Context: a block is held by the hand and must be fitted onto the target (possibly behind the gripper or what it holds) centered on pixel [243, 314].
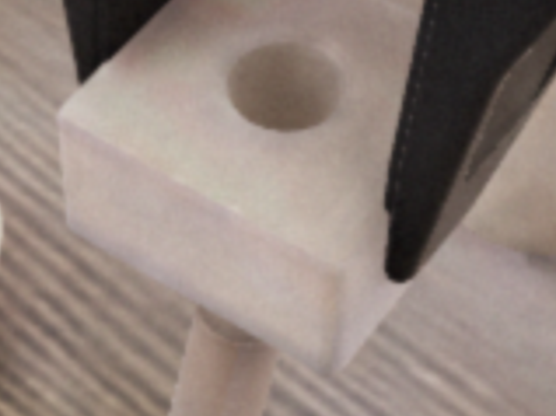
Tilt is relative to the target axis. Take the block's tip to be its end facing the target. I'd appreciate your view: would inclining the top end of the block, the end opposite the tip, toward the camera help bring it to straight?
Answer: No
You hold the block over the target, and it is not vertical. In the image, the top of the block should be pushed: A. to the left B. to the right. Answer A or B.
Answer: B
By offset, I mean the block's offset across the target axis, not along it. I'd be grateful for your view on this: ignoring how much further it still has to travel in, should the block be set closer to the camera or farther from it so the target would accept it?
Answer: closer
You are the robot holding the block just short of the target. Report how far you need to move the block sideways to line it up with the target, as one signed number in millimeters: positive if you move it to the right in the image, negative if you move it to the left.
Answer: -0.7 mm
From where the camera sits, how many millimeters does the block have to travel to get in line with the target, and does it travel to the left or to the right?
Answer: 0.7 mm, to the left
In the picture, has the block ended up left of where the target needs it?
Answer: No
